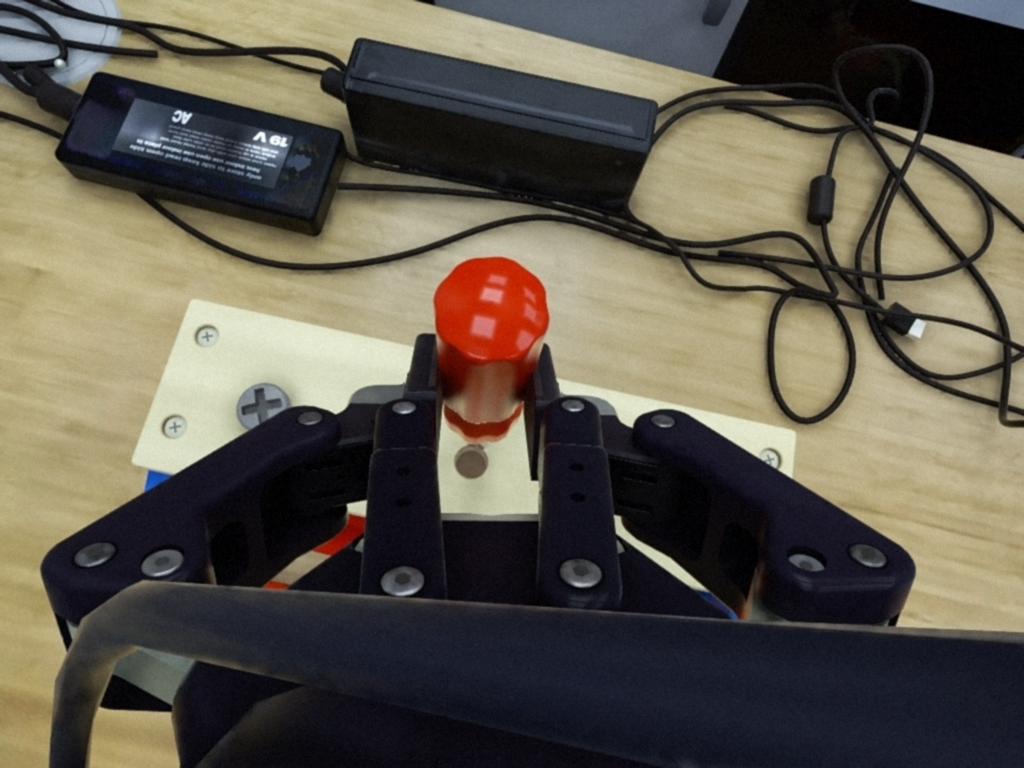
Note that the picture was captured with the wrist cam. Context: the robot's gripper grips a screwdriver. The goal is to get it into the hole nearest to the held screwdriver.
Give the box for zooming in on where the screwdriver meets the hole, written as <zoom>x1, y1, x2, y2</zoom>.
<zoom>390, 370, 520, 500</zoom>
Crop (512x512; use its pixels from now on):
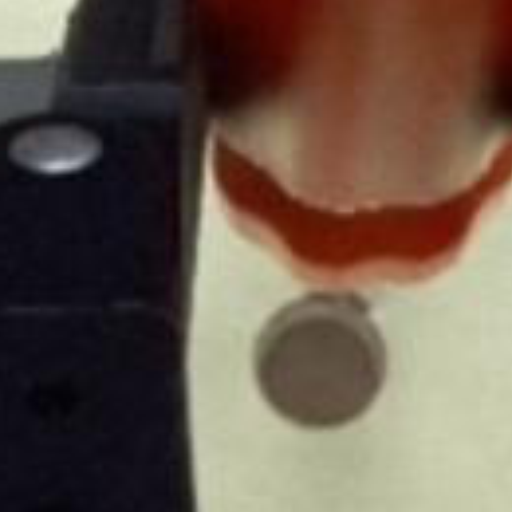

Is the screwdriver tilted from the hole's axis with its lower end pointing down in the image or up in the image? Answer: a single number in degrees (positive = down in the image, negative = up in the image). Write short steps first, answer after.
Lower end at (346, 285)
50 mm back along its center line: (360, 149)
If it were straight, that would be at (360, 161)
The difference has a component of 11.3 px up in the image
At about 12.04 px/mm, that's 11.3 / 12.04 = 0.9 mm
Its top leans asin(0.9 / 50) = 1° that way, so its lower end points down in the image
=> 1

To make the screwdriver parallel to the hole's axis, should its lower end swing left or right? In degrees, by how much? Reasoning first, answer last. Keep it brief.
Lower end at (346, 285)
50 mm back along its center line: (360, 149)
If it were straight, that would be at (360, 161)
The difference has a component of 0.2 px left
At about 12.42 px/mm, that's 0.2 / 12.42 = 0.0 mm
Its top leans asin(0.0 / 50) = 0° that way
=> 0°

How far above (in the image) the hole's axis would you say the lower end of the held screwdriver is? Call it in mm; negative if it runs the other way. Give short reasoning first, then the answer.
Lower end at (346, 285), hole at (319, 362)
Gap along the axis ≈ 2.2 mm
Pushed straight in, it lands at (346, 290)
Its miss has a component of 72.0 px up in the image
Scale that way ≈ 10.08 px/mm
Offset = 72.0 / 10.08 = 7.1 mm
=> 7.1
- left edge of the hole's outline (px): (256, 361)
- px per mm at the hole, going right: 10.3
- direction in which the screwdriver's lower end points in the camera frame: [-0.07, 0.30, 0.95]
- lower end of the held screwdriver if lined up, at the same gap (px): (319, 358)
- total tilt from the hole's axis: 1°
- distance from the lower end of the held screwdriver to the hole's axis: 7.6 mm
